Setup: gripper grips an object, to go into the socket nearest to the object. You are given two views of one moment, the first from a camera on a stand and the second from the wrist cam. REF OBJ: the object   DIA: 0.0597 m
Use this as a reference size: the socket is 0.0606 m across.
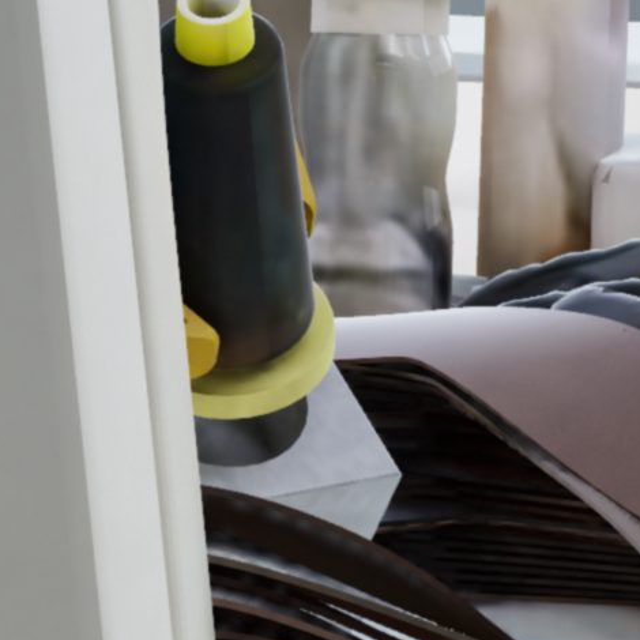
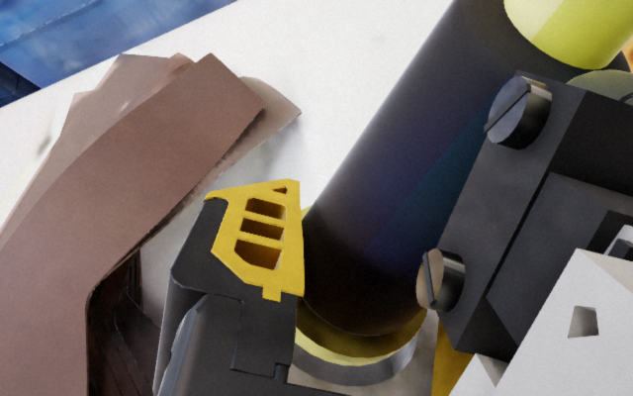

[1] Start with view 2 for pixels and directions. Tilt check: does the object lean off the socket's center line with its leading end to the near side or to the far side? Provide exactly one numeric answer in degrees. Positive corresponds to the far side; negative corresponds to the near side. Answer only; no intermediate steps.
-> 15.8
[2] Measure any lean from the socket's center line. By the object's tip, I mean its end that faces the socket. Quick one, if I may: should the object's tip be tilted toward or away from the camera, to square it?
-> Toward
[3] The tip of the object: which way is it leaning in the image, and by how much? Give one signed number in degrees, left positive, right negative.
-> 10.5°
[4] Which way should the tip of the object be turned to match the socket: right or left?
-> Right
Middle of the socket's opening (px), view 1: [207, 386]
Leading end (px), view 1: [230, 346]
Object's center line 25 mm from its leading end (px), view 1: [227, 282]
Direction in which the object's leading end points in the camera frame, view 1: [0.05, 0.73, 0.69]
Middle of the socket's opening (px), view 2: [340, 313]
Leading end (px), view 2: [344, 282]
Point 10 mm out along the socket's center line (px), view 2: [347, 296]
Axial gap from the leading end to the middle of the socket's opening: 16.2 mm
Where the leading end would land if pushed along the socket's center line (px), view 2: [334, 310]
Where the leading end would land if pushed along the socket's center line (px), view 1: [214, 384]
